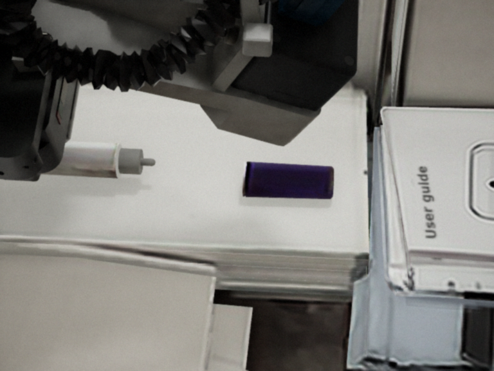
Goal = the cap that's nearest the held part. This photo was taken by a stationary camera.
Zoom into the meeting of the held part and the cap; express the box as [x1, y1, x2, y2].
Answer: [50, 70, 310, 330]
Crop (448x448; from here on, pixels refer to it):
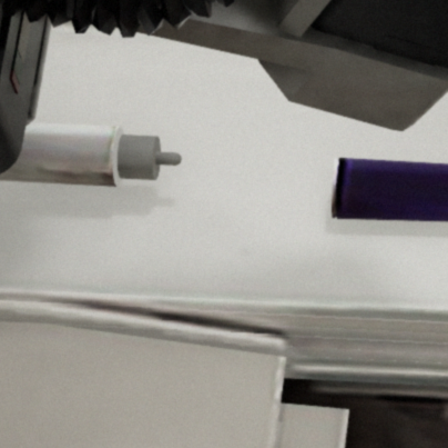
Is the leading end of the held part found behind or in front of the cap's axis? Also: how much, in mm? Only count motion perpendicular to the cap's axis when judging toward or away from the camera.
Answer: Unclear from this view: probably between 14.0 mm in front and 4.0 mm behind. A closer look or another angle would help.
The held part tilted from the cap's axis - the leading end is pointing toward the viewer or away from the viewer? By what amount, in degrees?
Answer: 1° toward
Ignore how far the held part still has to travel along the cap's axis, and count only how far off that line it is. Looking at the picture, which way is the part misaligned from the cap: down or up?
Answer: Up
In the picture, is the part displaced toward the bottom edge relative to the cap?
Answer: No
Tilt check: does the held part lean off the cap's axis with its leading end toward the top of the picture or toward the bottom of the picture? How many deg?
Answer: 0°
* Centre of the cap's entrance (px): (333, 187)
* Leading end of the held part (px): (181, 159)
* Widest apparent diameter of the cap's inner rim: 50 px
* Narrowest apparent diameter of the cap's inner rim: 3 px
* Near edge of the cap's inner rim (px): (332, 188)
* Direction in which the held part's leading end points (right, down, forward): [1.00, 0.05, -0.08]
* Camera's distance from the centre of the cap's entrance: 35.7 cm
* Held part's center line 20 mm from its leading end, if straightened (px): (87, 155)
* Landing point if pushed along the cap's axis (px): (334, 165)
